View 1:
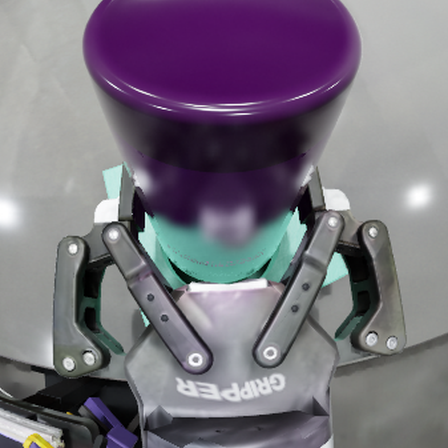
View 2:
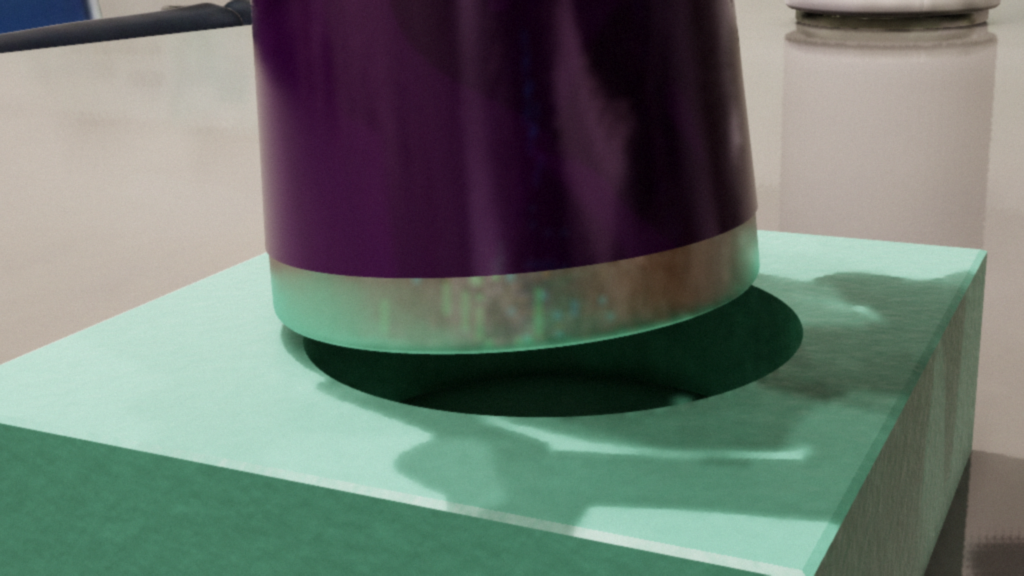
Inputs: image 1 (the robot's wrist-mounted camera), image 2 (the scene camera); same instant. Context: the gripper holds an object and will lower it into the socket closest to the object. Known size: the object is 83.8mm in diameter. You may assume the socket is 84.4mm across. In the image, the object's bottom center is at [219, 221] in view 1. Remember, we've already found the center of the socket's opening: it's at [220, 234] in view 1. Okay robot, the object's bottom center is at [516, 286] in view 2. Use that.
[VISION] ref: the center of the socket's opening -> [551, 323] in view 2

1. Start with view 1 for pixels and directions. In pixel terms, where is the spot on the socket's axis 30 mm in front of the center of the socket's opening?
[220, 225]

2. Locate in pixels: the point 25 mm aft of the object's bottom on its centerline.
[219, 209]

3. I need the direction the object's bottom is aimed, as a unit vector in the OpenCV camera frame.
[-0.02, 0.48, 0.88]

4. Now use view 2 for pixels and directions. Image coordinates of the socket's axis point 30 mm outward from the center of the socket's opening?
[548, 150]

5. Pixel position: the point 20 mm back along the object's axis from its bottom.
[506, 173]

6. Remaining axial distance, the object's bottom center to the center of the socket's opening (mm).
5 mm

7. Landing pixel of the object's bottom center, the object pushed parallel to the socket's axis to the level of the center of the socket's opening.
[517, 314]

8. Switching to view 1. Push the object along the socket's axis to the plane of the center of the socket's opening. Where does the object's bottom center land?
[219, 223]

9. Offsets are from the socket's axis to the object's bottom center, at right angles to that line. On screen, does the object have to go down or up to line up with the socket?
Down

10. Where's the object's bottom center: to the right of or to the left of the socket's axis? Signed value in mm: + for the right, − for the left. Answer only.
-1

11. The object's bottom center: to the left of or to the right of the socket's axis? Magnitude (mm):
1 mm left

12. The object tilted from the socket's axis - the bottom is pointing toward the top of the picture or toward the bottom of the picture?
Down

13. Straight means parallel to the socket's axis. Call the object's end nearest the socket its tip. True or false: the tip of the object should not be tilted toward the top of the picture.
False

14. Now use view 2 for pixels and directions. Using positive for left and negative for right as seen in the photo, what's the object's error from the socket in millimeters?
+6 mm

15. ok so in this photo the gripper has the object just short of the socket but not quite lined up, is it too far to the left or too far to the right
too far to the left
